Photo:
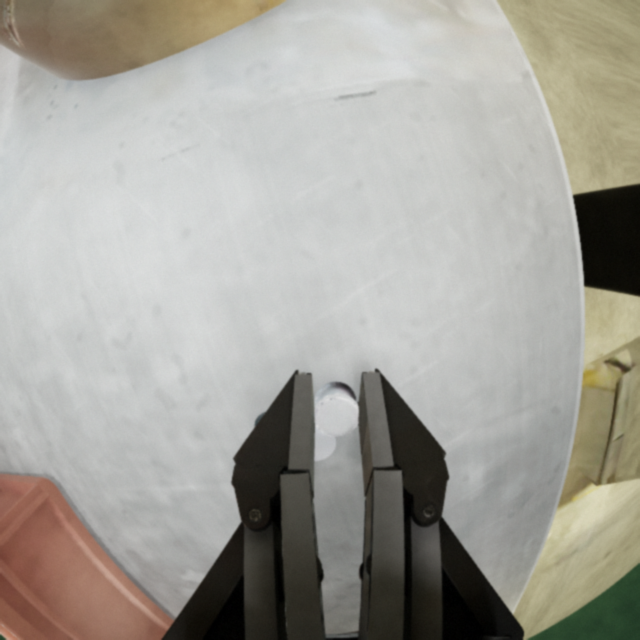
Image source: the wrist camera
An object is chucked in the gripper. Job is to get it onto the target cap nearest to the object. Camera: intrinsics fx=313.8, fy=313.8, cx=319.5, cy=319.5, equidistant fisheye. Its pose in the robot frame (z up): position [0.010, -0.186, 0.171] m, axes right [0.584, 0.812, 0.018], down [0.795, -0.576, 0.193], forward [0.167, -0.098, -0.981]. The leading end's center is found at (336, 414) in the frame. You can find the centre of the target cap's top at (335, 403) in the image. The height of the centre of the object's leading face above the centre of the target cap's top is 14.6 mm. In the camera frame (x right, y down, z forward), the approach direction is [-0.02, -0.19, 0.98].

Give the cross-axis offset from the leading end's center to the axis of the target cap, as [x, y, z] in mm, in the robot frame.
[1.9, -0.7, 0.0]

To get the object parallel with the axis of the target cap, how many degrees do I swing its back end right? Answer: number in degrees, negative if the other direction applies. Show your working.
Leading end at (336, 414)
10 mm back along its center line: (338, 426)
If it were straight, that would be at (338, 426)
The difference has a component of 0.2 px right
At about 2.64 px/mm, that's 0.2 / 2.64 = 0.1 mm
Its back end leans asin(0.1 / 10) = 1° that way, so its leading end points left
So: -1

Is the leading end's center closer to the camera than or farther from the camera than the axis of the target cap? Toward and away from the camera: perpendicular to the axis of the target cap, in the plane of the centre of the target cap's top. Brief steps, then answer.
Leading end at (336, 414), target cap at (335, 403)
Gap along the axis ≈ 14.6 mm
Pushed straight on, it lands at (334, 399)
Its miss has a component of 4.0 px closer to the camera
Scale that way ≈ 1.96 px/mm
Offset = 4.0 / 1.96 = 2.0 mm
So: Closer

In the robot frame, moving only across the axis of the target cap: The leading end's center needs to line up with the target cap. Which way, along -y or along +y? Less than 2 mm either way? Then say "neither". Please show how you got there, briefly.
Move right ≈ 0.2 mm, along [0.46, 0.89, 0.00]
Move farther from the camera ≈ 2.0 mm, along [0.89, -0.46, 0.00]
y: 0.2 × 0.89 + 2.0 × -0.46 = -0.7 mm
So: neither

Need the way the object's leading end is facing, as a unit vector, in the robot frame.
[-0.01, -0.01, -1.00]

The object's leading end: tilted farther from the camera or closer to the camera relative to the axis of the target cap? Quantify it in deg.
0 deg

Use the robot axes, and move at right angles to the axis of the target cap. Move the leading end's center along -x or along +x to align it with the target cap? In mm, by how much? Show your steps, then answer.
Move right ≈ 0.2 mm, along [0.46, 0.89, 0.00]
Move farther from the camera ≈ 2.0 mm, along [0.89, -0.46, 0.00]
x: 0.2 × 0.46 + 2.0 × 0.89 = 1.9 mm
So: +x, 1.9 mm

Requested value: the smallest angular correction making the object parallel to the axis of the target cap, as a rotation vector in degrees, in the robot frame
[0, 0, 0]

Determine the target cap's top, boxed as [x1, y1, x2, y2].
[314, 383, 356, 421]

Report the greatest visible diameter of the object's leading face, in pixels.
47 px

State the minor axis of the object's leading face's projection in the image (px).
41 px

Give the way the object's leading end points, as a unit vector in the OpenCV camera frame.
[-0.03, -0.19, 0.98]

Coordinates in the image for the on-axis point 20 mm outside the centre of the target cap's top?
(338, 425)

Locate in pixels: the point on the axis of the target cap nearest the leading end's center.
(337, 418)

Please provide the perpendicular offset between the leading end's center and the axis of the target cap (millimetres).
2.0 mm
